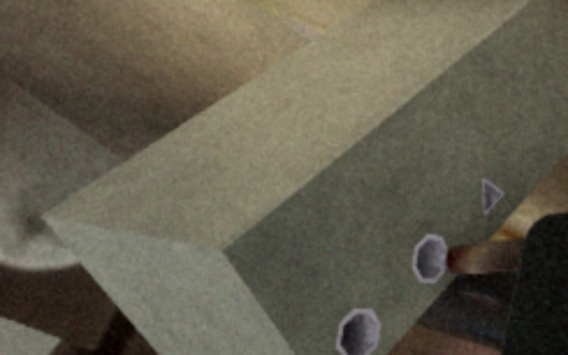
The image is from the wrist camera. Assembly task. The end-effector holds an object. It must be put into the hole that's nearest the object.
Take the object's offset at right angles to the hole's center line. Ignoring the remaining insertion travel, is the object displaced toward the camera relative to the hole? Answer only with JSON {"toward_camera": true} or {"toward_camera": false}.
{"toward_camera": false}
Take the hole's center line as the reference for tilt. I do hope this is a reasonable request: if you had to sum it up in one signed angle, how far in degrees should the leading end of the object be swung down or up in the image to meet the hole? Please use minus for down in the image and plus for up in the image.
+11°
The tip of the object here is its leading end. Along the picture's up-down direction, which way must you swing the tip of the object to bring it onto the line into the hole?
Upward
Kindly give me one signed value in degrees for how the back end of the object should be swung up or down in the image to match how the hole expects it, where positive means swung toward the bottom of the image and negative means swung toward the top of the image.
+11°
